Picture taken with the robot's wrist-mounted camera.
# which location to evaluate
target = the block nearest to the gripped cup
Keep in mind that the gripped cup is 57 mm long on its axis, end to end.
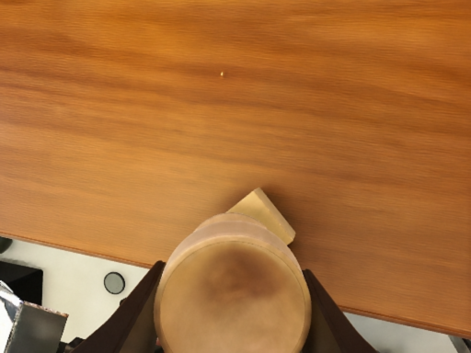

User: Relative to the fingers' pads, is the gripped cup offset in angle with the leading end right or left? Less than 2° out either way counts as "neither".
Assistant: neither
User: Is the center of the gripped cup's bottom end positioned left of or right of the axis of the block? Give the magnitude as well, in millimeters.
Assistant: left, 6 mm
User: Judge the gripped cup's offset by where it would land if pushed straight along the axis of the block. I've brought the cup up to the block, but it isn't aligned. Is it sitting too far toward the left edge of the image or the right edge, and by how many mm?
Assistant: The left edge, 6 mm
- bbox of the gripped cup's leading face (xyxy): [185, 212, 278, 303]
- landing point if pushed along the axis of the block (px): (235,253)
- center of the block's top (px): (248,234)
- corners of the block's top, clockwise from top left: (205,228), (253,189), (294,241), (244,277)
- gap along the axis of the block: 7 mm
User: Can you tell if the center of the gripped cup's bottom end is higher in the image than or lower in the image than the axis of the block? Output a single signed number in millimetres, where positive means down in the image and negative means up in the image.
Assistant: +9
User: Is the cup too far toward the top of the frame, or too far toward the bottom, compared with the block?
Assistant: Too far toward the bottom
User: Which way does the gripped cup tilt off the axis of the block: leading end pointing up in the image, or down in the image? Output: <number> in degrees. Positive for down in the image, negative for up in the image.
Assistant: +1
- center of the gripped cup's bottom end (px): (231,258)
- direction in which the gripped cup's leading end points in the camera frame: [-0.02, -0.07, 1.00]
